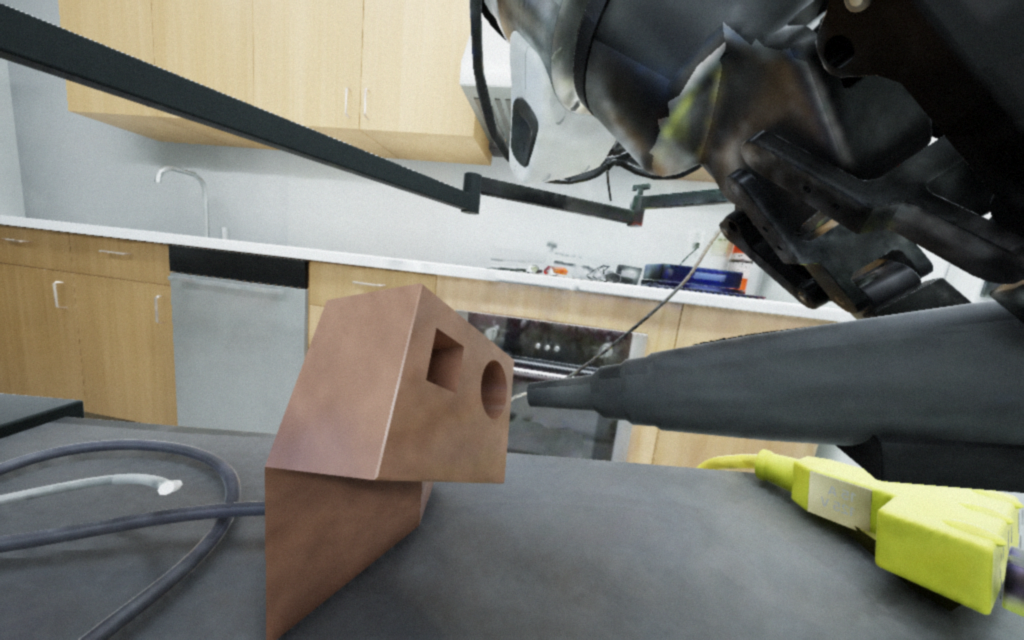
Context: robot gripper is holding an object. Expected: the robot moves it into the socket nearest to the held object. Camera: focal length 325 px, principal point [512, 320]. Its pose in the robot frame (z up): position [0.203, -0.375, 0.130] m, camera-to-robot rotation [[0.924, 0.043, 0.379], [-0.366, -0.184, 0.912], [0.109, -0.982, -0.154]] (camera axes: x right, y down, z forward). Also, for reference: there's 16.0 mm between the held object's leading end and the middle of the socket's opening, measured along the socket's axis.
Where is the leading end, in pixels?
[531, 394]
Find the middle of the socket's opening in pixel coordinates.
[494, 389]
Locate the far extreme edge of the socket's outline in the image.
[506, 389]
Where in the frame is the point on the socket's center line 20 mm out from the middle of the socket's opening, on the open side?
[538, 388]
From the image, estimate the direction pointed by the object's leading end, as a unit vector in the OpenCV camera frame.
[-0.92, 0.12, 0.38]
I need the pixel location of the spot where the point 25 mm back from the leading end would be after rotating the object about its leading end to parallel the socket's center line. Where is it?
[590, 394]
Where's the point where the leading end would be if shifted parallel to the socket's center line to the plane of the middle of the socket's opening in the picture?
[497, 395]
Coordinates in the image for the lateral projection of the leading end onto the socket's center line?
[529, 388]
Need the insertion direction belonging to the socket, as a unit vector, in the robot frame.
[-0.69, 0.67, -0.26]
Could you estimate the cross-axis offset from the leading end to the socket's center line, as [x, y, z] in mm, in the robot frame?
[-1.5, -0.4, 3.1]
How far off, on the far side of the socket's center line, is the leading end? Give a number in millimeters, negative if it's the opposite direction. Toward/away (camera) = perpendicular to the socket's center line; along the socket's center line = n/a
+2
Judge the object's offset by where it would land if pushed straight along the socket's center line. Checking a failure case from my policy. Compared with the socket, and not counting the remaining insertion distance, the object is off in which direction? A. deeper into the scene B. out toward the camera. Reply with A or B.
A
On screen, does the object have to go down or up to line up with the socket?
Up
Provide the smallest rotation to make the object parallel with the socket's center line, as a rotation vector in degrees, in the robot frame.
[1, 1, -1]
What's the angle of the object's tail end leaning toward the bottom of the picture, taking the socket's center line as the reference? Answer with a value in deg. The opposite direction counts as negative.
-1
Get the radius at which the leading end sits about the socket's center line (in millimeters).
3 mm
